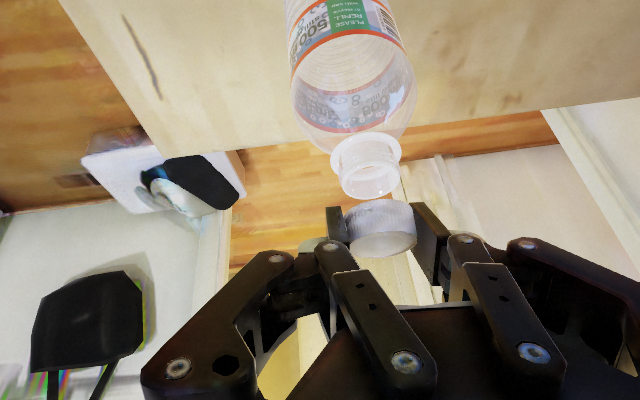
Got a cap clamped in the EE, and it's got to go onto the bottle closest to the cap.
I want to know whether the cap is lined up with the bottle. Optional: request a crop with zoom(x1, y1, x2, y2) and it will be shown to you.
zoom(280, 120, 420, 260)
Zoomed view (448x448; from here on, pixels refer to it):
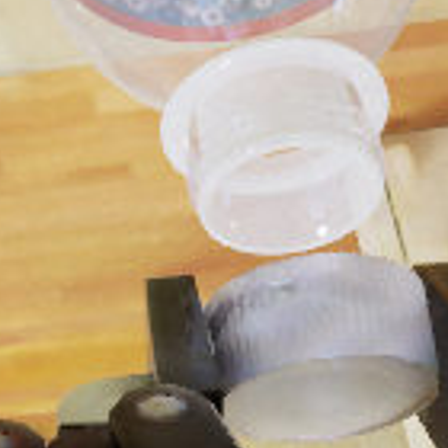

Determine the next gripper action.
Swing the cap's back end 5 deg nearer to the camera, pivoting on its leading end. Shift the cap 12.0 mm nearer to the camera. Then push it straight on.
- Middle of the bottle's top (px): (291, 201)
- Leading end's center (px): (311, 305)
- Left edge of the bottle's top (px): (199, 220)
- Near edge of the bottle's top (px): (279, 142)
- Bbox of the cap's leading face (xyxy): [201, 250, 422, 353]
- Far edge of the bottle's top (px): (301, 252)
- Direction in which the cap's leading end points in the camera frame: [-0.07, -0.86, 0.50]
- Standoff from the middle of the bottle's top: 9.3 mm
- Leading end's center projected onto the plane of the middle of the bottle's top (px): (300, 250)
